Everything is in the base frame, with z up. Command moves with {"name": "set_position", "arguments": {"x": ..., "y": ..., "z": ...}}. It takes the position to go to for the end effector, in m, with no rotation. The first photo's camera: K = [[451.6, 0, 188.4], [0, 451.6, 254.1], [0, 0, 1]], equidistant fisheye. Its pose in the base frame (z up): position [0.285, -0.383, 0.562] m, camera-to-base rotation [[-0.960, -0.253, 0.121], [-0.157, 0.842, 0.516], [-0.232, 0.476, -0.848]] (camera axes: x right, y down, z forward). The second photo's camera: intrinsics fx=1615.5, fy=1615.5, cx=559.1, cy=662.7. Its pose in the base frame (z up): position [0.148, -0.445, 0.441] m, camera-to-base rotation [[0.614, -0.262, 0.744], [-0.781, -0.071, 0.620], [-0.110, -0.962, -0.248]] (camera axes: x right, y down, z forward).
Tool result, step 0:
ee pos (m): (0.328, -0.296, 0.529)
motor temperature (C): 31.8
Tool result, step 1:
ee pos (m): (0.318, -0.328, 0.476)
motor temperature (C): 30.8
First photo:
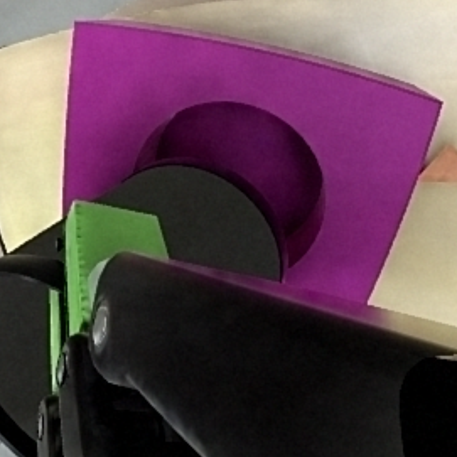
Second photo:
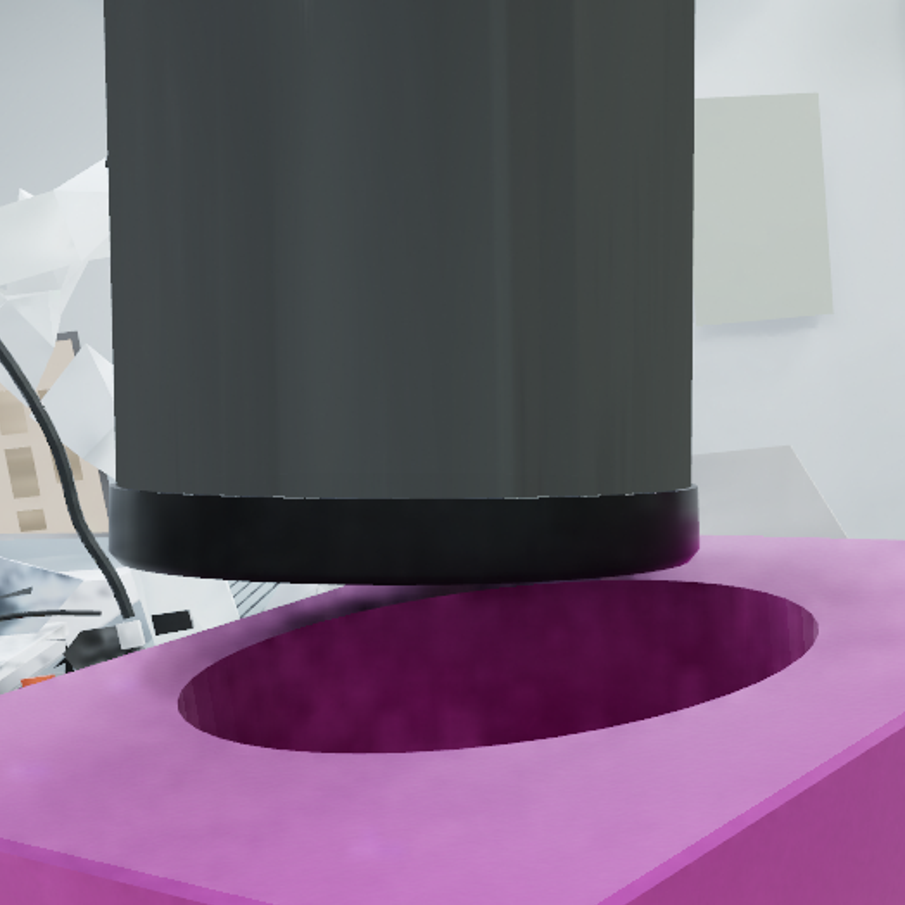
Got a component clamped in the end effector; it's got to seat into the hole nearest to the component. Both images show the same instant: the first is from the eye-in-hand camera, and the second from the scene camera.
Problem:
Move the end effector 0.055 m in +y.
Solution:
{"name": "set_position", "arguments": {"x": 0.318, "y": -0.273, "z": 0.476}}
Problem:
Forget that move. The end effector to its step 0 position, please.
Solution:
{"name": "set_position", "arguments": {"x": 0.328, "y": -0.296, "z": 0.529}}
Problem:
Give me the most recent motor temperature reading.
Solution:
30.8 C
